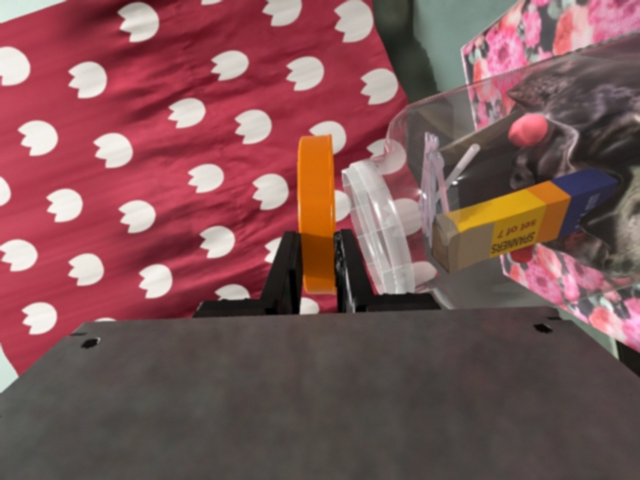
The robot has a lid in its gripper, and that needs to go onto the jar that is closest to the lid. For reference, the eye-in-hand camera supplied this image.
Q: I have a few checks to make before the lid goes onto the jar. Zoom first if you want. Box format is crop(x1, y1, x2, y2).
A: crop(120, 40, 500, 420)
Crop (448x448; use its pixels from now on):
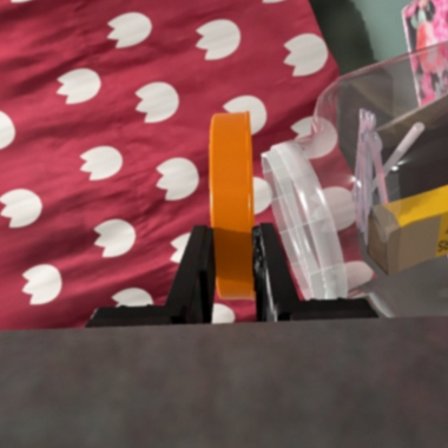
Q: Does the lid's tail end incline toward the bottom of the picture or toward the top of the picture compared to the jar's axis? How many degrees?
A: 16° up
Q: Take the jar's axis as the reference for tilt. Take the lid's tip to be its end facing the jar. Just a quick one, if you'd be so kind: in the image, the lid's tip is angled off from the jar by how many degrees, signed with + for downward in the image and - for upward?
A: +16°
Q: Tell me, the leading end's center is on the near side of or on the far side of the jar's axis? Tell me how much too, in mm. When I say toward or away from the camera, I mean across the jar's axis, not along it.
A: Can't tell exactly from this view: somewhere between 24.0 mm to the near side and 5.0 mm to the far side. A closer look or another angle would help.
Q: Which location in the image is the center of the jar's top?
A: (285, 230)
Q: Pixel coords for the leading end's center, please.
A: (251, 207)
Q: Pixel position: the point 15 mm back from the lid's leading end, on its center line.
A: (227, 207)
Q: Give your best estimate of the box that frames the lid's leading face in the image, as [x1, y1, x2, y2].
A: [248, 111, 255, 299]
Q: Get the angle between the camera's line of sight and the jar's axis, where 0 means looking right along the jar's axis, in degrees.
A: 84
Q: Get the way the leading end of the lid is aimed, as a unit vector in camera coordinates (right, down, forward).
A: [1.00, -0.03, -0.02]
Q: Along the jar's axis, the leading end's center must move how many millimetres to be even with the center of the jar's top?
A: 17.0 mm
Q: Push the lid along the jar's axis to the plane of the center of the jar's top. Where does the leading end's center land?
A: (277, 198)
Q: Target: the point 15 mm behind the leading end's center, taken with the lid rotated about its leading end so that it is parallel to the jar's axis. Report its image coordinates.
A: (228, 214)
